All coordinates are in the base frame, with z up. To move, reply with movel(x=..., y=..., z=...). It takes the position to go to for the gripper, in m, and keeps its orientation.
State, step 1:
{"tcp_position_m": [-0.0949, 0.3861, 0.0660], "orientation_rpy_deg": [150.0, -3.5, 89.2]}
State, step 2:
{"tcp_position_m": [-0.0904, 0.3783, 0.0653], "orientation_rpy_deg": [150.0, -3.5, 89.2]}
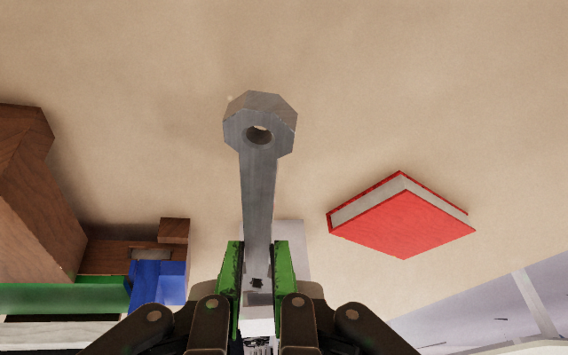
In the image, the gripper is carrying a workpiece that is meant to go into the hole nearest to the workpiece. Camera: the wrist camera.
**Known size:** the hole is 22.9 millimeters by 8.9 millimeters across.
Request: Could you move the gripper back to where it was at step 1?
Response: movel(x=-0.0949, y=0.3861, z=0.0660)
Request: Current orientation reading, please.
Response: [150.0, -3.5, 89.2]
